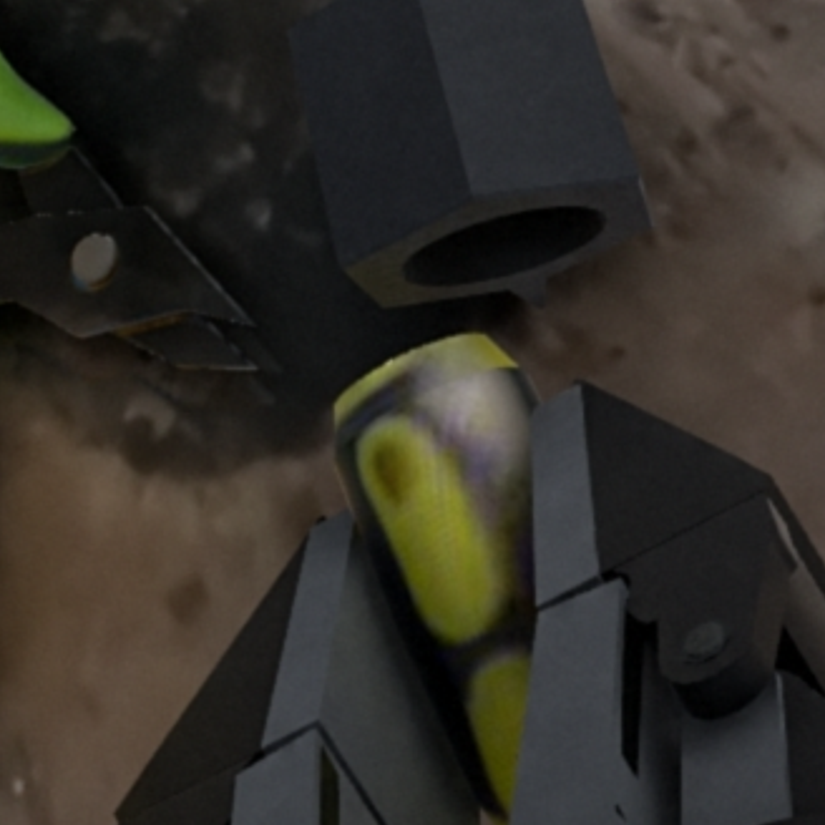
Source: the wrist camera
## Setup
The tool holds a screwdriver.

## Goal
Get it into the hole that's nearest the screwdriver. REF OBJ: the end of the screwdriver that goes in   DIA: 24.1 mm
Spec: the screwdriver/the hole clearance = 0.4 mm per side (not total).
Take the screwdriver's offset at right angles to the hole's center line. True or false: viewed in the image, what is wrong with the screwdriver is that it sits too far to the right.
False

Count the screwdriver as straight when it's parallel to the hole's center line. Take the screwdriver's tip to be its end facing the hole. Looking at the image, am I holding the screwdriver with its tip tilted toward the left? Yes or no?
Yes

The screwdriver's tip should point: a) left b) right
b
